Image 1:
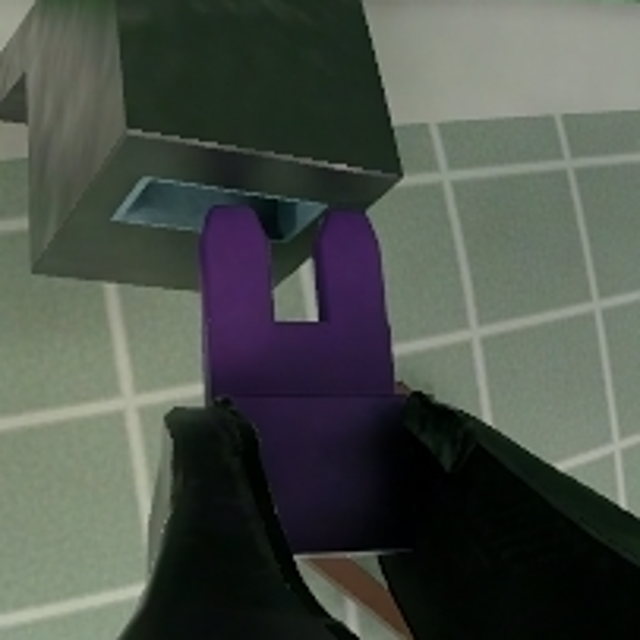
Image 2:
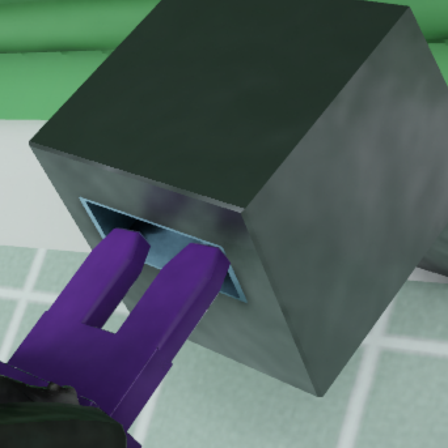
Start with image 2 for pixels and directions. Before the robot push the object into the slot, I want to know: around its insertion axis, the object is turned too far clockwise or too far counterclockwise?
Too far counterclockwise

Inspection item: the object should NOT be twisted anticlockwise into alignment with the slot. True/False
True

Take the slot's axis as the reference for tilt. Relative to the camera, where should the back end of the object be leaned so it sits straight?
Toward the camera

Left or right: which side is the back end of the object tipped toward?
Right

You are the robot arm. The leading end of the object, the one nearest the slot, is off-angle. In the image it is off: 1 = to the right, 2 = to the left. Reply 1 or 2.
2

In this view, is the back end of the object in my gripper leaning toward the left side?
No

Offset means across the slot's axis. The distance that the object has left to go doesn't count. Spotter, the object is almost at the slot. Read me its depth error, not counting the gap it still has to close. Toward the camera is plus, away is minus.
+10 mm

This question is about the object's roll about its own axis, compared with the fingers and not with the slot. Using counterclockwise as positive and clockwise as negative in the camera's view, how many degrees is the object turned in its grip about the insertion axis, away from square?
+2°

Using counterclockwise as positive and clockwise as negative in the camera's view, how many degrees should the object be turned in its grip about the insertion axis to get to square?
-2°

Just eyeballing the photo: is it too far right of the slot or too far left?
It's too far right.

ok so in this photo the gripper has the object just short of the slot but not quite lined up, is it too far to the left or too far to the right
too far to the right

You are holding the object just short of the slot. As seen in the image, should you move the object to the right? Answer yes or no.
No
